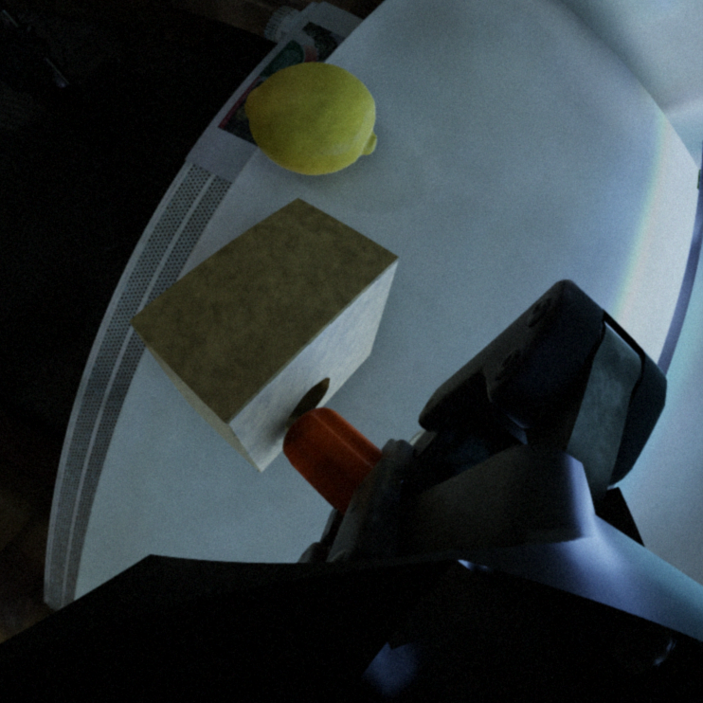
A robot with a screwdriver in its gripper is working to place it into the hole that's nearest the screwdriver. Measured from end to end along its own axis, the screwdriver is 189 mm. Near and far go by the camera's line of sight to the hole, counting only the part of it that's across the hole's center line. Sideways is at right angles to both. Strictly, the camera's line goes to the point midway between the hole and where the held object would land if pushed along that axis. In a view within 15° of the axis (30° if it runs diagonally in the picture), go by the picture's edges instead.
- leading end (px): (305, 430)
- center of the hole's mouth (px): (307, 405)
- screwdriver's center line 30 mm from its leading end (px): (353, 476)
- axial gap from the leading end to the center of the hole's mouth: 6 mm
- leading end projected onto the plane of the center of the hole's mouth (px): (294, 421)
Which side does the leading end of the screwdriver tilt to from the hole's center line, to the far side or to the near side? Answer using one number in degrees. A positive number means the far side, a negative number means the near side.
18
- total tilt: 18 deg
